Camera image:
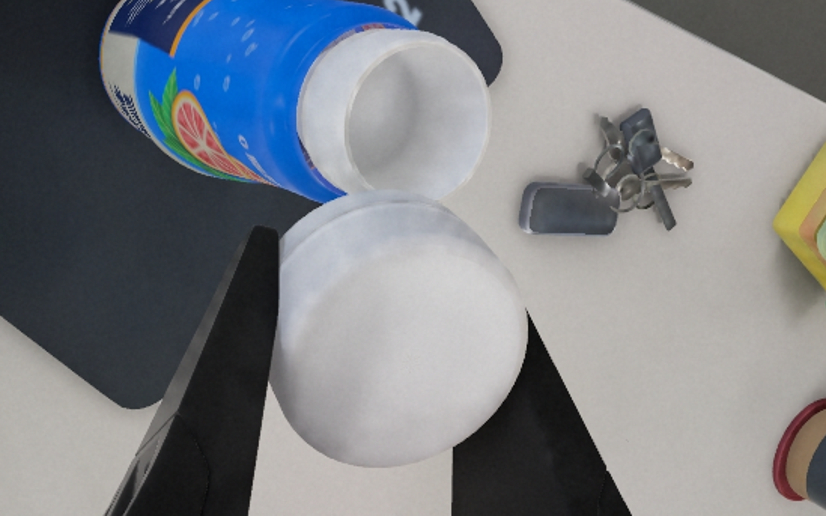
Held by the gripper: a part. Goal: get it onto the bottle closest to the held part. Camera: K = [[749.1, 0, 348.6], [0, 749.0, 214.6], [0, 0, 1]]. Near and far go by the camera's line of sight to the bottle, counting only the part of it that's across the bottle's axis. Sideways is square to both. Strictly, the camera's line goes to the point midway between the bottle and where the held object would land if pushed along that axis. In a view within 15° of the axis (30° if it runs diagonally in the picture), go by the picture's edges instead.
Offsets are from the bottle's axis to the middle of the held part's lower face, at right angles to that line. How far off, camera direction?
1.7 mm too close to the camera.

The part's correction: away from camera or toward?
Away from the camera.

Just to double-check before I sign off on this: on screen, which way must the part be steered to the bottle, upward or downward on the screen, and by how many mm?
Upward, 31.6 mm

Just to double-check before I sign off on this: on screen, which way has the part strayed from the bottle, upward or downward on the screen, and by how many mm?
Downward, 31.6 mm

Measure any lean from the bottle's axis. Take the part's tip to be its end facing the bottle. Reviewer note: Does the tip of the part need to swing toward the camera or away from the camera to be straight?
The tip needs to swing 4° toward the camera.

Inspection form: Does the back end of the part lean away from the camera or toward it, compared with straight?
The back end leans 4° toward the camera.

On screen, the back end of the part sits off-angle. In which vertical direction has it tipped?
Down

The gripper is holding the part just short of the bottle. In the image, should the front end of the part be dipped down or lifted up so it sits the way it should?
down
